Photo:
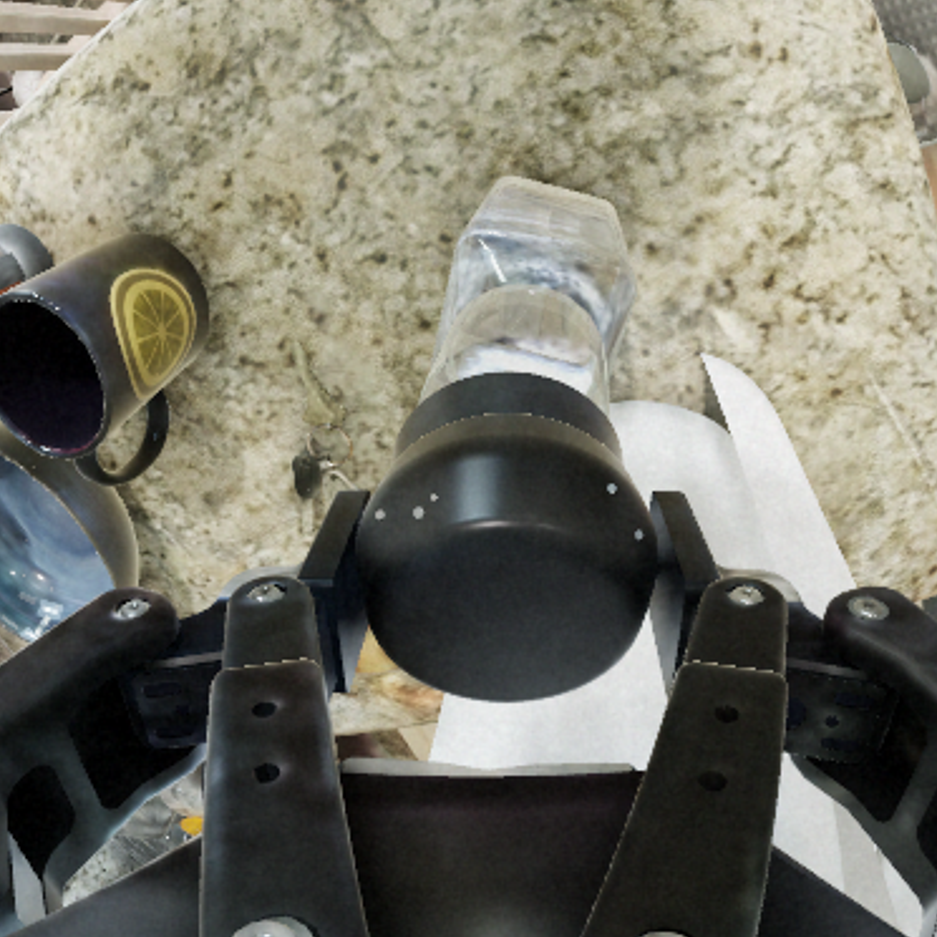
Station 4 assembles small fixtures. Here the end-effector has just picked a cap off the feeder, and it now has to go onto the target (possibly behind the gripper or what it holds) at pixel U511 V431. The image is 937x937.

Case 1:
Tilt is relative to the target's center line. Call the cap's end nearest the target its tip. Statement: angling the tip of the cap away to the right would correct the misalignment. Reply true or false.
true

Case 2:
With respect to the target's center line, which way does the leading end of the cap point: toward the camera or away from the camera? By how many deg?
3° toward

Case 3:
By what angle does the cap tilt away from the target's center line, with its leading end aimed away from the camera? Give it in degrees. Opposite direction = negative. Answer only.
-3
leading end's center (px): [507, 473]
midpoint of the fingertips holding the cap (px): [509, 528]
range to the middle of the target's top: 15.6 cm
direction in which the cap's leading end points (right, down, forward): [0.10, -0.56, 0.82]
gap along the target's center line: 16.4 mm
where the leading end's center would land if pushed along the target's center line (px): [514, 433]
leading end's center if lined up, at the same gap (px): [504, 471]
